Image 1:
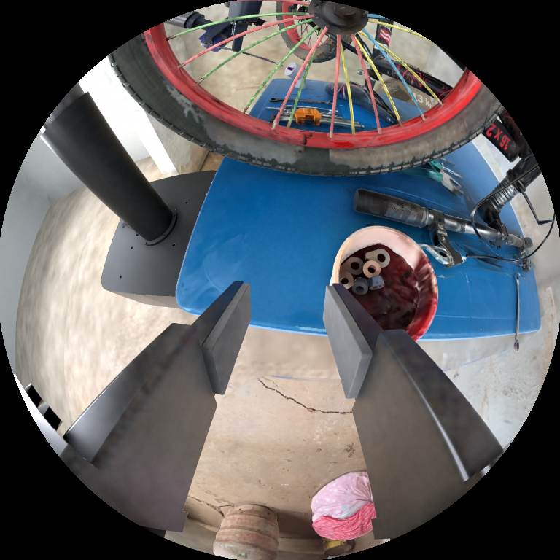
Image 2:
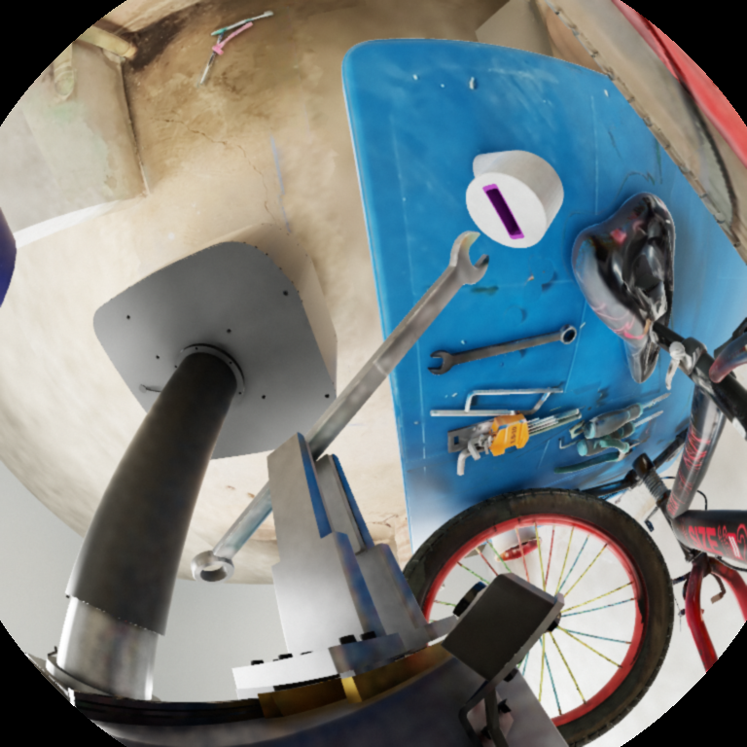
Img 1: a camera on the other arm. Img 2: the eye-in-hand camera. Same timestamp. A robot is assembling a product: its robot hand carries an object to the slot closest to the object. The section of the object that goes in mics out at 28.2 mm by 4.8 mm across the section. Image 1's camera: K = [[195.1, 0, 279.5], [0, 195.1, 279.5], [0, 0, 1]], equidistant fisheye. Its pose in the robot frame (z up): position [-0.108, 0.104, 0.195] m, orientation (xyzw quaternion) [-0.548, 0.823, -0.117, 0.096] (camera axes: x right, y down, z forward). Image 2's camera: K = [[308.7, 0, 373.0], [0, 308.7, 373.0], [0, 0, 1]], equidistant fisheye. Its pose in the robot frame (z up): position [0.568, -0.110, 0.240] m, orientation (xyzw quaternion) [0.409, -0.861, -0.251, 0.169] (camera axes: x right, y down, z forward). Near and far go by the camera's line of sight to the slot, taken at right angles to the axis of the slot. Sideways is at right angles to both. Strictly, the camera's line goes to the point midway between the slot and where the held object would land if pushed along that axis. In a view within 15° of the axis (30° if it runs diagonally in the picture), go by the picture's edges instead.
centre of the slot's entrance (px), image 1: x=290, y=68
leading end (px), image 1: x=282, y=65
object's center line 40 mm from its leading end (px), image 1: x=269, y=60
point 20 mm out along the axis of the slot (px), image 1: x=284, y=66
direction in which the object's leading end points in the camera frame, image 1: [0.82, -0.20, 0.54]
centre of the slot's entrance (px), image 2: x=504, y=212
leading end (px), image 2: x=482, y=244
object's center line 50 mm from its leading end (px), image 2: x=429, y=307
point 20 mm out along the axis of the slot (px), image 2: x=489, y=230
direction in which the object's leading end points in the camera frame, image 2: [0.64, -0.76, 0.13]
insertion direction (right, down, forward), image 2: [0.62, -0.76, 0.18]
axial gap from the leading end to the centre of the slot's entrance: 30 mm
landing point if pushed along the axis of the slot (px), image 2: x=504, y=217
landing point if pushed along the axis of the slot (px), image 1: x=290, y=69
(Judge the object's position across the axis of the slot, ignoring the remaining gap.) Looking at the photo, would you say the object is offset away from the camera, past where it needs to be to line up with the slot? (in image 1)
No
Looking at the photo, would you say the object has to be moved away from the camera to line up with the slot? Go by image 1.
Yes
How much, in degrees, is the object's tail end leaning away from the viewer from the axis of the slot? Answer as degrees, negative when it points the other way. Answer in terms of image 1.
-1
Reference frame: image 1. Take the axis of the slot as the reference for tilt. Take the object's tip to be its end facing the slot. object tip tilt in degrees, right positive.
3
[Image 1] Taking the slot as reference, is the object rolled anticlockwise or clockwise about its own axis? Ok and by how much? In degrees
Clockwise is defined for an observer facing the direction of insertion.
clockwise, 12 deg
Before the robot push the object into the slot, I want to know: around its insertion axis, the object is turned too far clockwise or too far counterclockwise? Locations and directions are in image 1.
Too far clockwise
